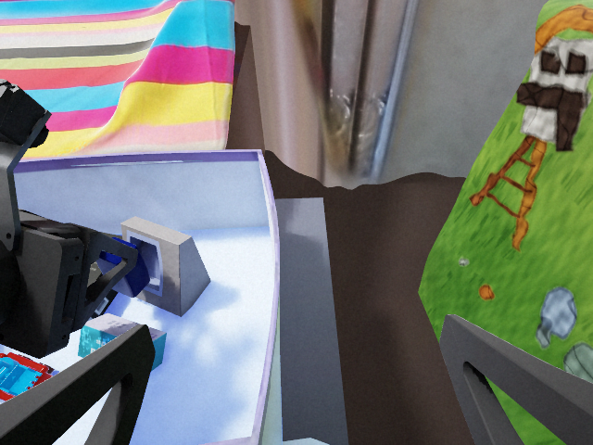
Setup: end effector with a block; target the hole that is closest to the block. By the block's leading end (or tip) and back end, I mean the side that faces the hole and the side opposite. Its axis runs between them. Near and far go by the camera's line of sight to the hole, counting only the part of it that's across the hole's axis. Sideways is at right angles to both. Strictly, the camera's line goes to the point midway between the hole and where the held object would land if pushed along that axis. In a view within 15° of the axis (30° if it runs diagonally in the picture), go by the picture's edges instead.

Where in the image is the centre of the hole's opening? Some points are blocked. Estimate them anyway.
x=144, y=264
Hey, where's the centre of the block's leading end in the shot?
x=133, y=258
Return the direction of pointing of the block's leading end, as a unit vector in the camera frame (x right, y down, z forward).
[0.36, -0.62, 0.70]
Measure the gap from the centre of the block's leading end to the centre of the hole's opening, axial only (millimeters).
9.4 mm
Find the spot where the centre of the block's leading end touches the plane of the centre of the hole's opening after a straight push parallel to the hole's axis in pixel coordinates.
x=141, y=254
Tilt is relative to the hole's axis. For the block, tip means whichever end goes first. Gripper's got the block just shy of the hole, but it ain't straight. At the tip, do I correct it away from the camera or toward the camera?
Away
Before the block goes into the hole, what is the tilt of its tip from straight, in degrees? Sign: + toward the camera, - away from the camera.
+11°
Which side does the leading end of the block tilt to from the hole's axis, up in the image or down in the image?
up
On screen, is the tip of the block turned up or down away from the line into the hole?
up
